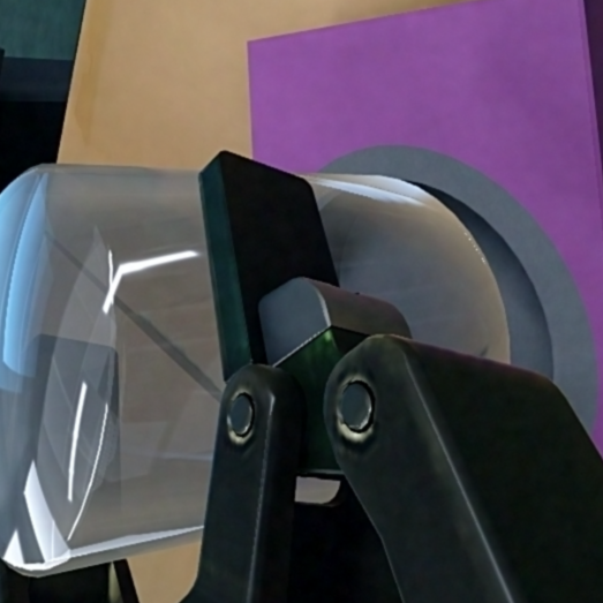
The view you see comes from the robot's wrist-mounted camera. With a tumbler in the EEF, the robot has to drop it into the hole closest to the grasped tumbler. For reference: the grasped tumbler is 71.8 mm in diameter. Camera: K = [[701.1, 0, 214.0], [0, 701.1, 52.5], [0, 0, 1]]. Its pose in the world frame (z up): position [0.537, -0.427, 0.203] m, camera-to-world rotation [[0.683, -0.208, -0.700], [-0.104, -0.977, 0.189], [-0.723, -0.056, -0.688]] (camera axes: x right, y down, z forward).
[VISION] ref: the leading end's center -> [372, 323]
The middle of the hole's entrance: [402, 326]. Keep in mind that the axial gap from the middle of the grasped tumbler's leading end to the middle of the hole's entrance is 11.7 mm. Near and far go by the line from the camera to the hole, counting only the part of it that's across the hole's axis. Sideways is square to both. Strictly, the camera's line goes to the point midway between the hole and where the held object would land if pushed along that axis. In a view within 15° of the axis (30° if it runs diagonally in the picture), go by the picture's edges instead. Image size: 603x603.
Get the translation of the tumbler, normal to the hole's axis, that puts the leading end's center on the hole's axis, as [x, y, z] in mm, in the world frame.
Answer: [0.8, -2.9, 0.0]
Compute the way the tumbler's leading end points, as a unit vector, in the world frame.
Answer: [0.06, -0.15, -0.99]
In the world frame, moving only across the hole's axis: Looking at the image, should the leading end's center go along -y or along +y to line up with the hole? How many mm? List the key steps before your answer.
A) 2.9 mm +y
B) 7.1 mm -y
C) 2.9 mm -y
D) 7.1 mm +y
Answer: Move toward the bottom of the picture ≈ 3.0 mm, along [0.33, -0.94, 0.00]
Move to the far side ≈ 0.2 mm, along [-0.94, -0.33, 0.00]
y: 3.0 × -0.94 + 0.2 × -0.33 = -2.9 mm
So: C
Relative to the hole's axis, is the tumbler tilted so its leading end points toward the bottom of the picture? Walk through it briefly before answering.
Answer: Leading end at [372, 323]
50 mm back along its center line: [216, 335]
If it were straight, that would be at [227, 377]
The difference has a component of 42.9 px toward the top of the picture
At about 5.42 px/mm, that's 42.9 / 5.42 = 7.9 mm
Its rear end leans asin(7.9 / 50) = 9° that way, so its leading end points toward the bottom of the picture
So: Yes
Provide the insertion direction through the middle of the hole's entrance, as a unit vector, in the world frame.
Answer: [0.00, 0.00, -1.00]
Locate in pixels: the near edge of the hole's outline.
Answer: [530, 278]
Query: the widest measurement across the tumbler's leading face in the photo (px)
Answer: 323
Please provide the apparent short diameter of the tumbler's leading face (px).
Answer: 236
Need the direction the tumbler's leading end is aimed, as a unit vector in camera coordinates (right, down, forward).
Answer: [0.77, 0.19, 0.61]
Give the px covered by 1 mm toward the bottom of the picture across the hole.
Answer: 4.3
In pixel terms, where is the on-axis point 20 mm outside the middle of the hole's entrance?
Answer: [356, 344]
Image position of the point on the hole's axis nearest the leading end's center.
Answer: [376, 336]
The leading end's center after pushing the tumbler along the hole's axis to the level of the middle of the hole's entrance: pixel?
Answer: [398, 314]
